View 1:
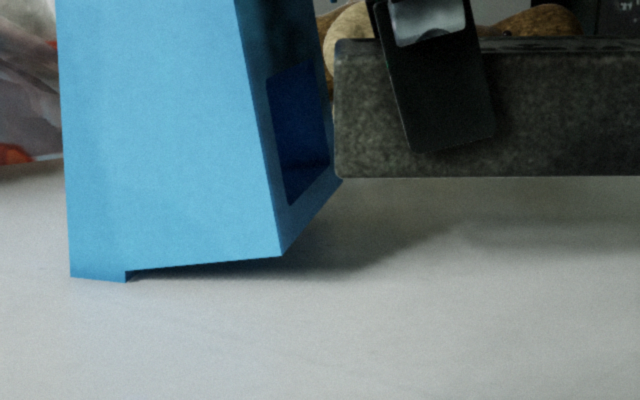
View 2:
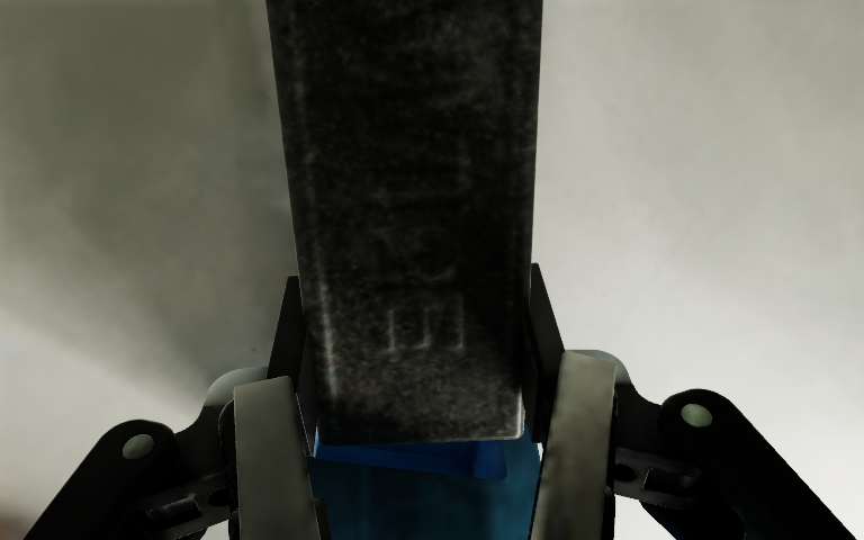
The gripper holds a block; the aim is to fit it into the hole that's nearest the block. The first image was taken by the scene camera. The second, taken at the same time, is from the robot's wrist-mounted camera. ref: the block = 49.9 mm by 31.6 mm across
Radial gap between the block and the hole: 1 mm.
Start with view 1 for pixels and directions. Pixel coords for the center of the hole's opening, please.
(301, 126)
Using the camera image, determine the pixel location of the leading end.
(334, 103)
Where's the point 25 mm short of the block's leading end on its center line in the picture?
(425, 102)
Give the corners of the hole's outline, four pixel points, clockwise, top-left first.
(264, 79), (312, 57), (330, 163), (288, 208)
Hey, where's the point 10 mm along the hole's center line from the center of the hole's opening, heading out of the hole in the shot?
(335, 121)
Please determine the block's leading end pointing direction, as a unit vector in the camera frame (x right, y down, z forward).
[-1.00, 0.01, 0.03]
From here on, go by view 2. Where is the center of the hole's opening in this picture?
(411, 421)
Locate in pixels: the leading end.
(420, 407)
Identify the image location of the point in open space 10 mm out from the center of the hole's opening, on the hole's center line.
(417, 395)
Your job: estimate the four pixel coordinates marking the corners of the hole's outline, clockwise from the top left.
(327, 368), (495, 390), (508, 481), (309, 458)
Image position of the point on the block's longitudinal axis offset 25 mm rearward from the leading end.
(417, 324)
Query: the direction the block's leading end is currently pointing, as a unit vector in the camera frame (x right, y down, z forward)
[0.02, 0.92, 0.40]
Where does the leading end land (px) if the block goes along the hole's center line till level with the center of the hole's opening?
(413, 435)
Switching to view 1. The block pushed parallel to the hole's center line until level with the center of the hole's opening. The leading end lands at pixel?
(297, 108)
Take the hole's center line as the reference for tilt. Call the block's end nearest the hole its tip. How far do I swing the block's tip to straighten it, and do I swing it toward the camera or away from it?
13°, away from the camera
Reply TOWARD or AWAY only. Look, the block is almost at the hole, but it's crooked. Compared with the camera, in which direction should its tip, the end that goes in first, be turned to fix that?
AWAY
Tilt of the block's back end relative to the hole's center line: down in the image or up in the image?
Down
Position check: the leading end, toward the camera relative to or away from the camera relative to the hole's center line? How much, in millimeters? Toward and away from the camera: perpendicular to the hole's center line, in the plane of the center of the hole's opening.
1.4 mm toward
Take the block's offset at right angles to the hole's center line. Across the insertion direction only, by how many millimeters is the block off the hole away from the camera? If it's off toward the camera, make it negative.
-1.4 mm
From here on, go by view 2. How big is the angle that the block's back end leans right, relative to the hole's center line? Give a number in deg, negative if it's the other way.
-13
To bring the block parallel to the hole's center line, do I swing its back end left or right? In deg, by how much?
13° right
